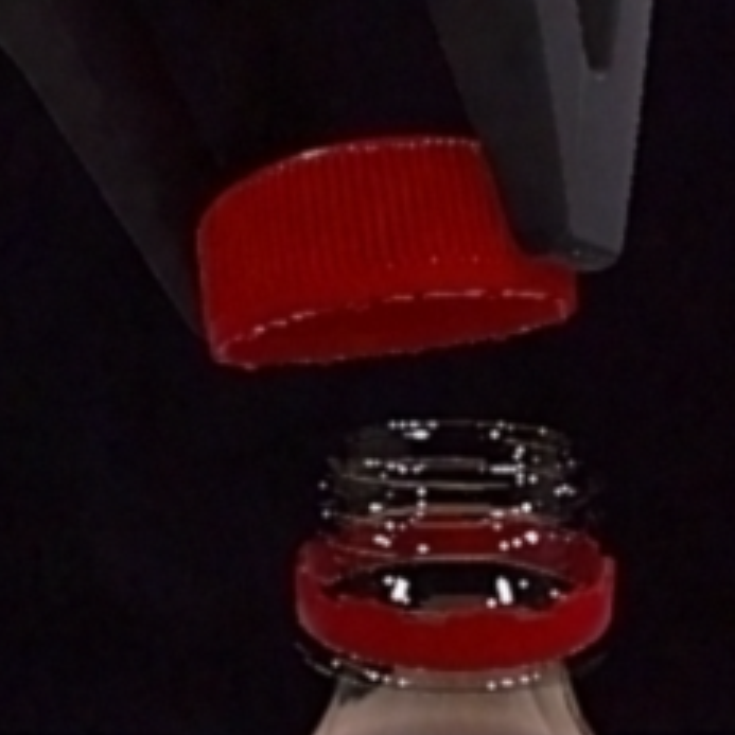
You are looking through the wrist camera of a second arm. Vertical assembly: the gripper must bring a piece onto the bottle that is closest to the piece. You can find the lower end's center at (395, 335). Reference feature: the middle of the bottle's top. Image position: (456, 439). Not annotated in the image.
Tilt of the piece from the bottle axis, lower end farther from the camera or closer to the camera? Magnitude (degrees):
closer, 10 degrees

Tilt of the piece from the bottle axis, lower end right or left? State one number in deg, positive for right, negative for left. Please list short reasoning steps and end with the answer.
Lower end at (395, 335)
10 mm back along its center line: (379, 222)
If it were straight, that would be at (394, 217)
The difference has a component of 15.6 px left
At about 12.38 px/mm, that's 15.6 / 12.38 = 1.3 mm
Its back end leans asin(1.3 / 10) = 7° that way, so its lower end points right
=> 7

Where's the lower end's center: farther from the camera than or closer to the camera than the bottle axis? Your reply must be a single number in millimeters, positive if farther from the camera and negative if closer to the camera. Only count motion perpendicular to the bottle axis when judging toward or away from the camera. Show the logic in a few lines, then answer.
Lower end at (395, 335), bottle at (456, 439)
Gap along the axis ≈ 9.7 mm
Pushed straight on, it lands at (396, 449)
Its miss has a component of 9.0 px closer to the camera
Scale that way ≈ 1.94 px/mm
Offset = 9.0 / 1.94 = 4.6 mm
=> -4.6
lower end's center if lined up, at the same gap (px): (456, 333)
